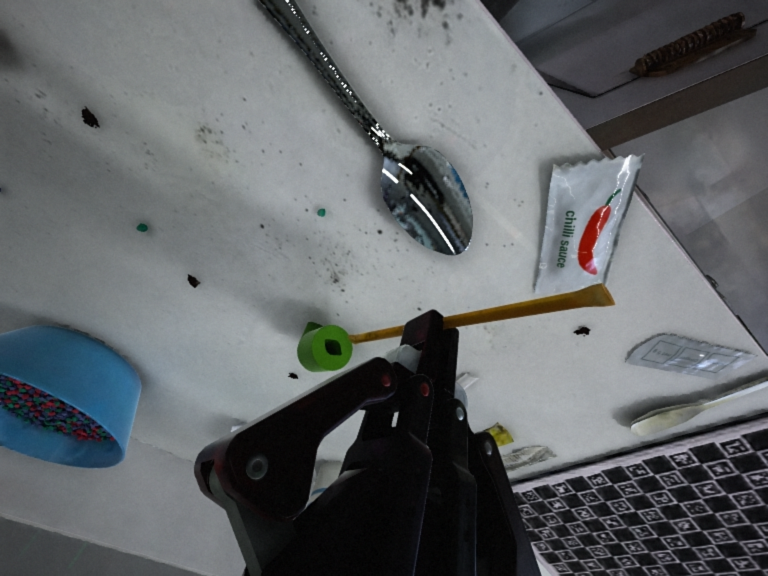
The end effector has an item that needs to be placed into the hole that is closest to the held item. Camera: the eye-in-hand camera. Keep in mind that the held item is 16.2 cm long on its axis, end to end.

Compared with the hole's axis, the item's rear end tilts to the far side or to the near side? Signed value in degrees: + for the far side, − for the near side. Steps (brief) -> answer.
If it were straight, the item would be seen about 30° from end-on
It's seen about 29° from end-on
Its rear end leans 30 - 29 = 1° to the near side, so its leading end points to the far side
So: -1

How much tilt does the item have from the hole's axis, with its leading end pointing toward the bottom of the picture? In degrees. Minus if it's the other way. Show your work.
Leading end at (352, 339)
50 mm back along its center line: (393, 332)
If it were straight, that would be at (394, 329)
The difference has a component of 2.4 px toward the bottom of the picture
At about 1.72 px/mm, that's 2.4 / 1.72 = 1.4 mm
Its rear end leans asin(1.4 / 50) = 2° that way, so its leading end points toward the top of the picture
So: -2

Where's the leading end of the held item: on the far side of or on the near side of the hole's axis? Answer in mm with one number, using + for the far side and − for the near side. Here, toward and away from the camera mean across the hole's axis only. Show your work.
Leading end at (352, 339), hole at (333, 347)
Gap along the axis ≈ 14.1 mm
Pushed straight in, it lands at (342, 342)
Its miss has a component of 10.5 px to the far side
Scale that way ≈ 1.22 px/mm
Offset = 10.5 / 1.22 = 8.6 mm
So: 8.6
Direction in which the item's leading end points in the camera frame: [-0.57, 0.22, 0.80]
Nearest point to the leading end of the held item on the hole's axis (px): (342, 345)
